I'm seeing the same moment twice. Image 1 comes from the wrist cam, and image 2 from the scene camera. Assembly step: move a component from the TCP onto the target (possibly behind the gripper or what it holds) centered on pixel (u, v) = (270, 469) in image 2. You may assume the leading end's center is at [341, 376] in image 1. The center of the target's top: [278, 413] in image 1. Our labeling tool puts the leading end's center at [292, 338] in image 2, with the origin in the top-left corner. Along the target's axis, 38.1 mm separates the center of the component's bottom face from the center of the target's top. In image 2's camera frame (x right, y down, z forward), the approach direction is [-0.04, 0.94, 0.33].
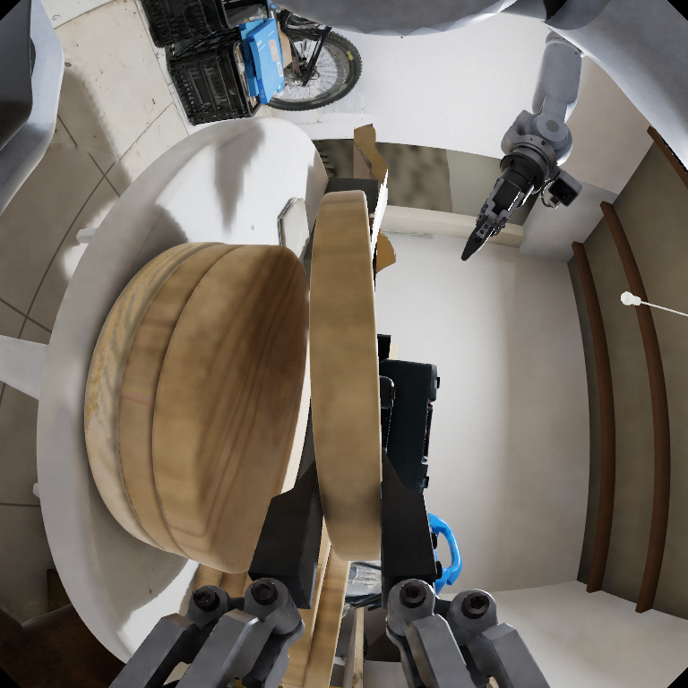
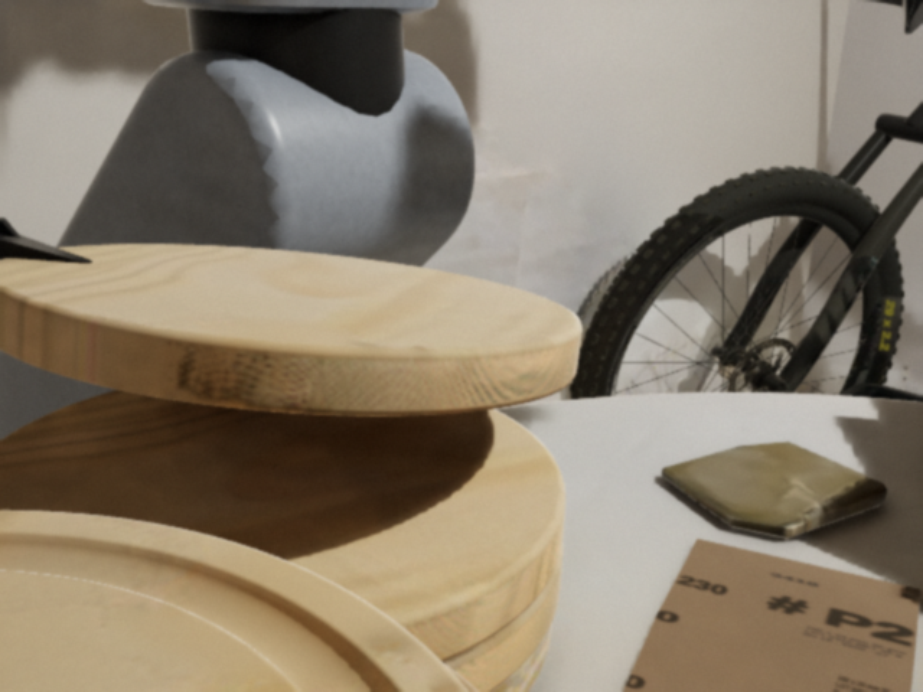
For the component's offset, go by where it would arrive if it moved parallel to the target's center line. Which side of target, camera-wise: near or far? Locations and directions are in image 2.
Far.

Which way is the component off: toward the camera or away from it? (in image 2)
Away from the camera, 28.2 mm.

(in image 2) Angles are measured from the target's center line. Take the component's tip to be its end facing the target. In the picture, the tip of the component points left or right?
left

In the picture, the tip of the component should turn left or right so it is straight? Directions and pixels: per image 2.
right

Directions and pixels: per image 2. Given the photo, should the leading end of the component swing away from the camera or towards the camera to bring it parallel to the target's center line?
away

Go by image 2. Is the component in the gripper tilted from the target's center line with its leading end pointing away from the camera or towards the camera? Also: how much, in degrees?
7° towards

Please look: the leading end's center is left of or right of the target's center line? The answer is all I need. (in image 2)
right
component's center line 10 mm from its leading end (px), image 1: [359, 375]
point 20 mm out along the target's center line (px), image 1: [309, 417]
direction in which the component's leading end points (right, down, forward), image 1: [-1.00, 0.05, 0.08]
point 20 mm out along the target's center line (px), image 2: [268, 415]
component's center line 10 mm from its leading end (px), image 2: [294, 311]
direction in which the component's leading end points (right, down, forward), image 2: [-0.11, 0.97, 0.19]
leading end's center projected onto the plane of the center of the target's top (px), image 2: [294, 435]
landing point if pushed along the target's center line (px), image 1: [279, 368]

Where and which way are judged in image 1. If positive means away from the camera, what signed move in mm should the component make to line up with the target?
+10.7 mm
